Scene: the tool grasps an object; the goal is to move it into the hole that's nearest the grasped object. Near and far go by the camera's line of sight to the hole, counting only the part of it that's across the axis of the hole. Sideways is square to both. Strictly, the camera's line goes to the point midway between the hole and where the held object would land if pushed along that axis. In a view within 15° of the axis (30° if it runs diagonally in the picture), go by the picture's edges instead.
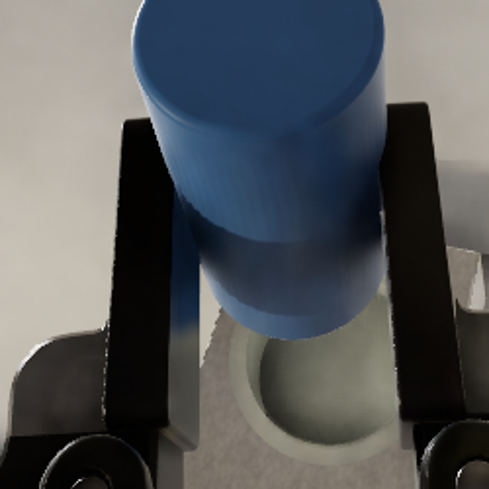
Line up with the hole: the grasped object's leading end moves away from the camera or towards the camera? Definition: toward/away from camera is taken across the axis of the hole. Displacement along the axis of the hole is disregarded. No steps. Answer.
Towards
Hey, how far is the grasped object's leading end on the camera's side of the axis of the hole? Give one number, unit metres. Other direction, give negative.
-0.0071
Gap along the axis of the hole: 0.0247 m
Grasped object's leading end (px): (294, 249)
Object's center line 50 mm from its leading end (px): (262, 64)
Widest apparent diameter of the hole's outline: 178 px
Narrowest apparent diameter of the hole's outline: 171 px
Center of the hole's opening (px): (330, 351)
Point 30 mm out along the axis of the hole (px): (297, 279)
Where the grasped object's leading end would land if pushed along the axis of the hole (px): (321, 310)
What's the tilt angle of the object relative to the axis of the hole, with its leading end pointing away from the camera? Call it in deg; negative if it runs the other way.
2
